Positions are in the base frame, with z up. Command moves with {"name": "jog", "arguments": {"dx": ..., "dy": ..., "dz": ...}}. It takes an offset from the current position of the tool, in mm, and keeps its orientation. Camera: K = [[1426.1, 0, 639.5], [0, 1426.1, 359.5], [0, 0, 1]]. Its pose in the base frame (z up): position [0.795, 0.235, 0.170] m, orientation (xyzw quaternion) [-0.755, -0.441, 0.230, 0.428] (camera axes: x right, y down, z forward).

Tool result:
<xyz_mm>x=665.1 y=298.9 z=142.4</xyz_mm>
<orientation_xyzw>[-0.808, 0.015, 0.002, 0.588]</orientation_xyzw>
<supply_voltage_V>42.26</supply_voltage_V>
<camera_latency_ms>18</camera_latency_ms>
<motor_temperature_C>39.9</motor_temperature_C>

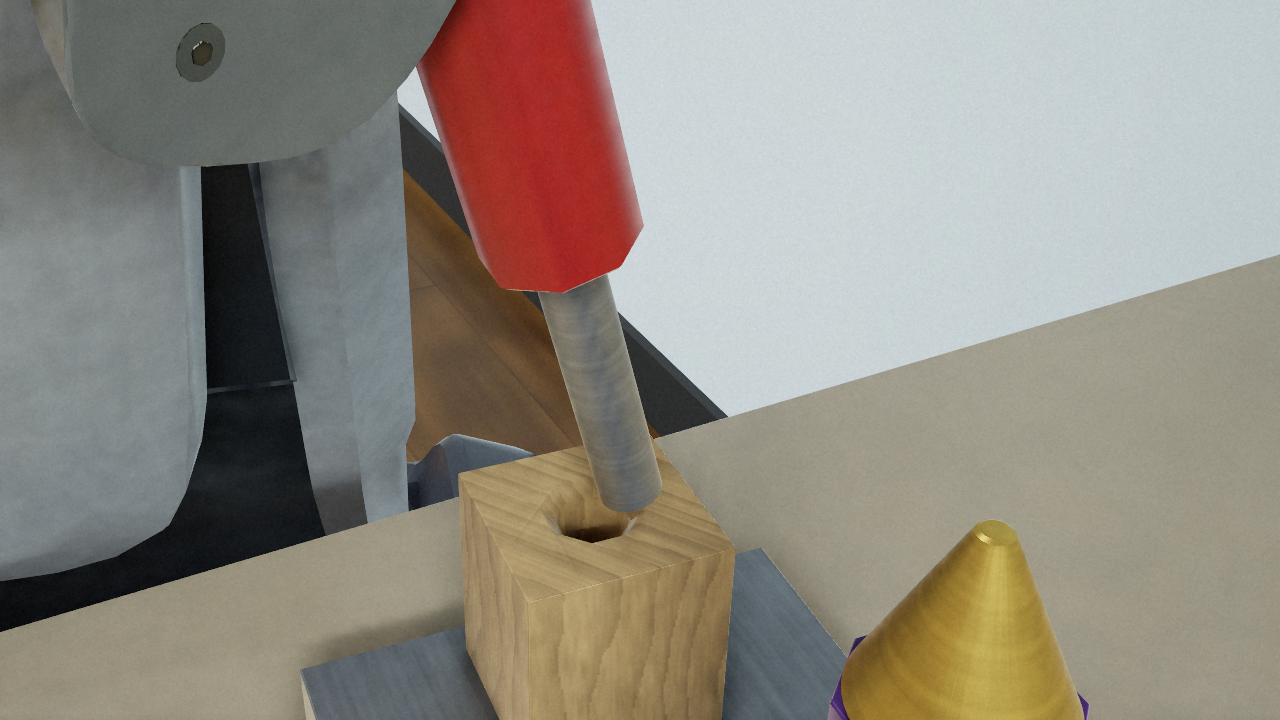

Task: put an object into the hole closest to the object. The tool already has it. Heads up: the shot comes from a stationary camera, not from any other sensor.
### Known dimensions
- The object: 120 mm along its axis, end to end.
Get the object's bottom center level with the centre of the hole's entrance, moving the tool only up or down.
{"name": "jog", "arguments": {"dx": 0.0, "dy": 0.0, "dz": -8.3}}
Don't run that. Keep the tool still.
{"name": "jog", "arguments": {"dx": 0.0, "dy": 0.0, "dz": 0.0}}
